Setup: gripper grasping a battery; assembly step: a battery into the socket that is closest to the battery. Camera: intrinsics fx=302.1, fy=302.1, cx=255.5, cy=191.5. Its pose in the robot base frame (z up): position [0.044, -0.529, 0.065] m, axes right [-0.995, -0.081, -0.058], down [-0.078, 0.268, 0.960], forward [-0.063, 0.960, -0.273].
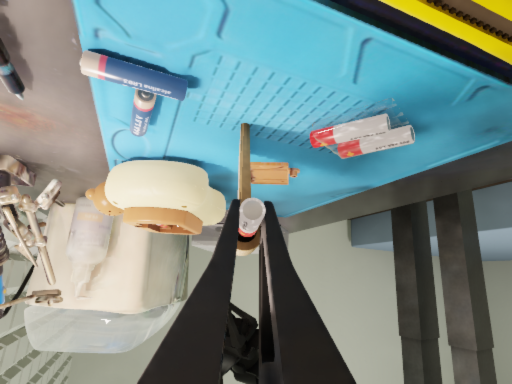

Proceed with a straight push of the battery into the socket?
No. Move the battery 1.2 mm left and 1.1 mm toward the bottom of the picture. Then push it straight in.
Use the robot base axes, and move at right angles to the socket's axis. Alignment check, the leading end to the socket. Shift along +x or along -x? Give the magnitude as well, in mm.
1.2 mm +x
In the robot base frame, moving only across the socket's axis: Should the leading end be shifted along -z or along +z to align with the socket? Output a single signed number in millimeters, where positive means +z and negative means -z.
1.2
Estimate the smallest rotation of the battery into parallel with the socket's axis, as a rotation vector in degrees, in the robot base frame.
[0, 0, 0]
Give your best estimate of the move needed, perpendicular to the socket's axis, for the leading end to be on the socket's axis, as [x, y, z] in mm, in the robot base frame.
[1.2, 0.0, 1.2]
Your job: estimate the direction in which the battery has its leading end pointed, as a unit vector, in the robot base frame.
[-0.01, 1.00, 0.01]
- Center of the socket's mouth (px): (244, 229)
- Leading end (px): (247, 227)
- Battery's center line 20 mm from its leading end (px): (249, 220)
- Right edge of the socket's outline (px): (257, 230)
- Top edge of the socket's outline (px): (245, 217)
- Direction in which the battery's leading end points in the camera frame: [-0.08, 0.27, 0.96]
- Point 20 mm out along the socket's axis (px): (246, 223)
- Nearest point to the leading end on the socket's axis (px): (244, 229)
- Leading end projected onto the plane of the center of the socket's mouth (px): (247, 227)
